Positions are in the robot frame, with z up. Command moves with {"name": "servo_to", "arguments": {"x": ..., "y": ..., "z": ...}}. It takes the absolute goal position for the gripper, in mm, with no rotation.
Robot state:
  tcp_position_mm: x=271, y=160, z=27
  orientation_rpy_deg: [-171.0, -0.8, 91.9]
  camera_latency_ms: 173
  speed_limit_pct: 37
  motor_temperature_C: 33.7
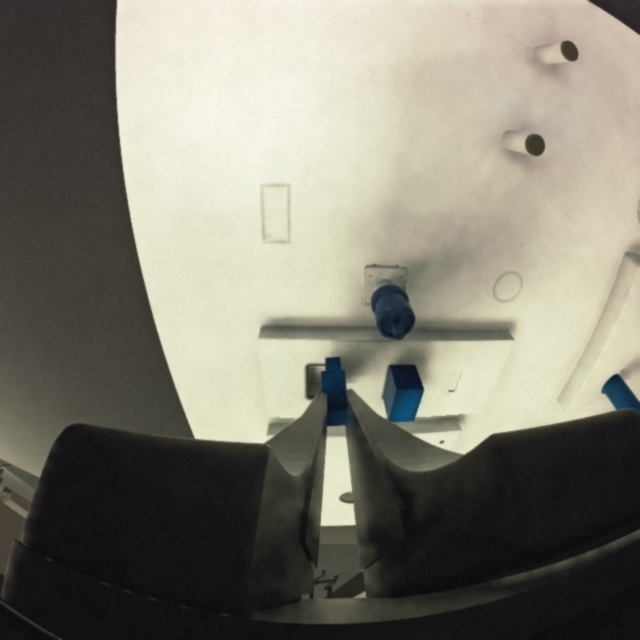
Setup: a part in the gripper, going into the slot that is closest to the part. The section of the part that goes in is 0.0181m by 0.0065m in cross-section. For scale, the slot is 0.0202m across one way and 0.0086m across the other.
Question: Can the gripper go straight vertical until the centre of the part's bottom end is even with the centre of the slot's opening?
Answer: {"name": "servo_to", "arguments": {"x": 271, "y": 160, "z": 27}}
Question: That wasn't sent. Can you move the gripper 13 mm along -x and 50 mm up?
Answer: {"name": "servo_to", "arguments": {"x": 258, "y": 160, "z": 77}}
